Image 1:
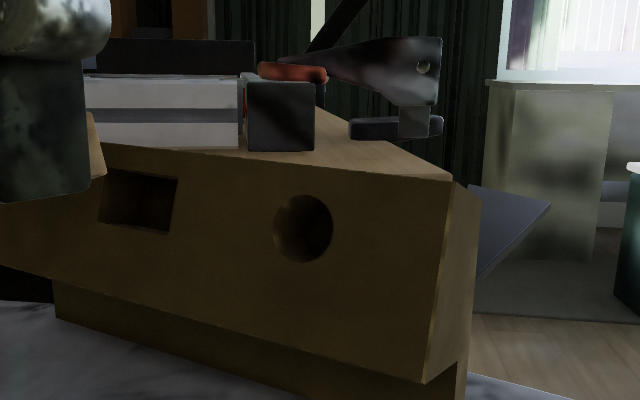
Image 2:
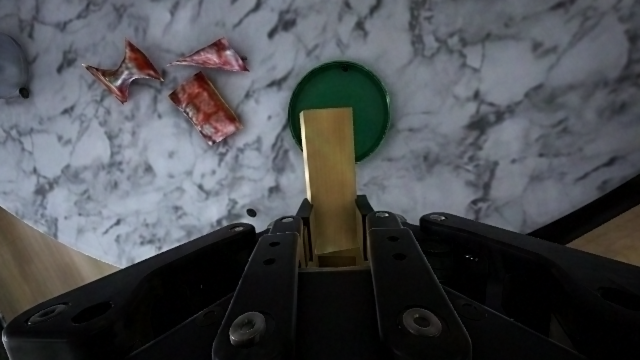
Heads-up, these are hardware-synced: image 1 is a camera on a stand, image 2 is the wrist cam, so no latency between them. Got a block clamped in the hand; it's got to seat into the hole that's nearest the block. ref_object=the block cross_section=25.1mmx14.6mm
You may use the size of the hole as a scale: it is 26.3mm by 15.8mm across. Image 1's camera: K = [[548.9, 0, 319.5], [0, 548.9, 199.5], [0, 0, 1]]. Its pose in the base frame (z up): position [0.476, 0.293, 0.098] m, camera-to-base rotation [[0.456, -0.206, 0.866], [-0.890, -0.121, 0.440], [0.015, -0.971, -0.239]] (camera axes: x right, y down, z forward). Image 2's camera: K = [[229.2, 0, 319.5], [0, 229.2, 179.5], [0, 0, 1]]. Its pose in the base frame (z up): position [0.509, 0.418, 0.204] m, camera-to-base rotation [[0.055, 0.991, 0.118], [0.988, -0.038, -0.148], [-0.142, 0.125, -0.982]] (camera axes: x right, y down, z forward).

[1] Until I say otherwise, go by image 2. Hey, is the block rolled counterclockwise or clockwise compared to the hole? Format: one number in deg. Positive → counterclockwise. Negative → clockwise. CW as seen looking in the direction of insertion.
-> 20

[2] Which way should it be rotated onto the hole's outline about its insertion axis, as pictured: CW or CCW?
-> CW

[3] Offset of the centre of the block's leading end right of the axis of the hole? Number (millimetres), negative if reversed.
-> 0.5

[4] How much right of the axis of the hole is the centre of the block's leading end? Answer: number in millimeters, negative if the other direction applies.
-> 0.5

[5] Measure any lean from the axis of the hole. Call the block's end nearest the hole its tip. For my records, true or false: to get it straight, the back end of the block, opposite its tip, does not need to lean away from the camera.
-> True

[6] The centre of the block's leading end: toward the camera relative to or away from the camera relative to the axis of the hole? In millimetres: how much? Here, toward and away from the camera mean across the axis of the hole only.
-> Toward, 7.8 mm

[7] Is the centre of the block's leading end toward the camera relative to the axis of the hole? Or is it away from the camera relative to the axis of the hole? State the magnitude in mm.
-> Toward, 7.8 mm
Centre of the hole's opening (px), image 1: (135, 200)
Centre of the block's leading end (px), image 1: (65, 156)
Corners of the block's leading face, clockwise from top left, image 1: (24, 140), (92, 111), (109, 173), (39, 197)
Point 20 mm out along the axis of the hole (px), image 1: (75, 190)
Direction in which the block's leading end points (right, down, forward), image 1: [0.44, -0.13, 0.89]
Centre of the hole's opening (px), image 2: (335, 264)
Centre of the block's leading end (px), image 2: (334, 245)
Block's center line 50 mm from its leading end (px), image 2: (328, 159)
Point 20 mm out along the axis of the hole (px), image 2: (333, 240)
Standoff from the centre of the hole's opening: 23.4 mm
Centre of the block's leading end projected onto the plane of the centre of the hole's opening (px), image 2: (337, 274)
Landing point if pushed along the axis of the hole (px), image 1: (136, 172)
